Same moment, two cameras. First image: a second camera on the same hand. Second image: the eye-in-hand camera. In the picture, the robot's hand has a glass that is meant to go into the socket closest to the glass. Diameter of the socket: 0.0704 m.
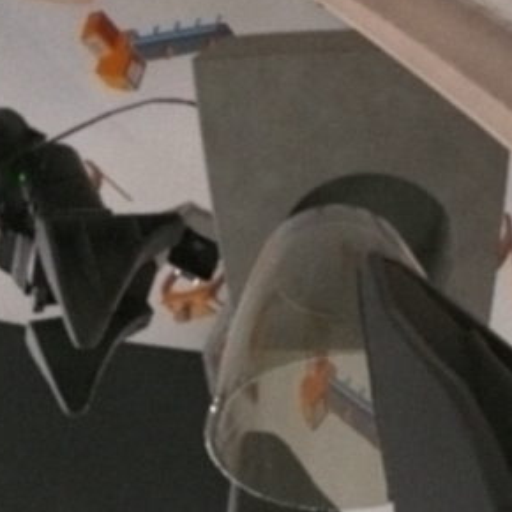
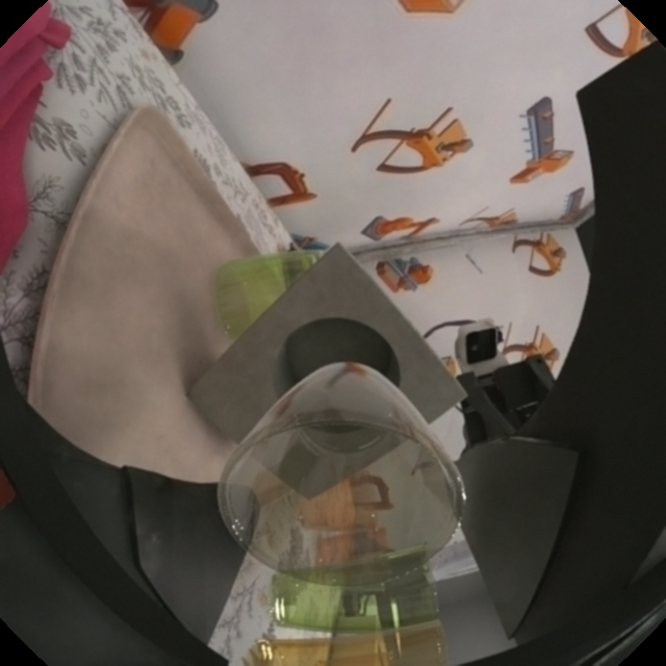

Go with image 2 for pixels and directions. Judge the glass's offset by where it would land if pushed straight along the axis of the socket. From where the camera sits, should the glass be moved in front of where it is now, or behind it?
in front
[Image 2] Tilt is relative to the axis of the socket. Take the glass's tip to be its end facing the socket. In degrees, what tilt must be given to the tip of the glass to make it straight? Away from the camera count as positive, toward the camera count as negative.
-6°
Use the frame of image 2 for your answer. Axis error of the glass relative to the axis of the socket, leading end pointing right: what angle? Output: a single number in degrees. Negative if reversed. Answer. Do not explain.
1
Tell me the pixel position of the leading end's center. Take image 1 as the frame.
x=334, y=267
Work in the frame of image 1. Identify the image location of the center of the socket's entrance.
x=368, y=255
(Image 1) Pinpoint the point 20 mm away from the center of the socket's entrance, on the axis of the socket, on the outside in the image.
x=368, y=284
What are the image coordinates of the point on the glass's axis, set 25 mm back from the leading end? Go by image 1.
x=337, y=312
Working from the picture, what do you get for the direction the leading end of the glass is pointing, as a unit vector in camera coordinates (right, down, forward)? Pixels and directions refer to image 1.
[-0.09, -0.54, 0.84]
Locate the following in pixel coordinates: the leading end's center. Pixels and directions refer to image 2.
x=346, y=411
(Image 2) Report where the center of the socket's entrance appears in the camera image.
x=335, y=380
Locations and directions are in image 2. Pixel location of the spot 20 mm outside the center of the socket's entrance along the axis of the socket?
x=333, y=398
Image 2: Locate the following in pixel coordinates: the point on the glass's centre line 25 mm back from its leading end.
x=345, y=436
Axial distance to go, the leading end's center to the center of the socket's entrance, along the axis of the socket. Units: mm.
13.1 mm
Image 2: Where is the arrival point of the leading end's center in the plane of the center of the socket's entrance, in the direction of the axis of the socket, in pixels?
x=346, y=399
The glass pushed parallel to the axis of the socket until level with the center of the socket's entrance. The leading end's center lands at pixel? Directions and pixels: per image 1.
x=335, y=249
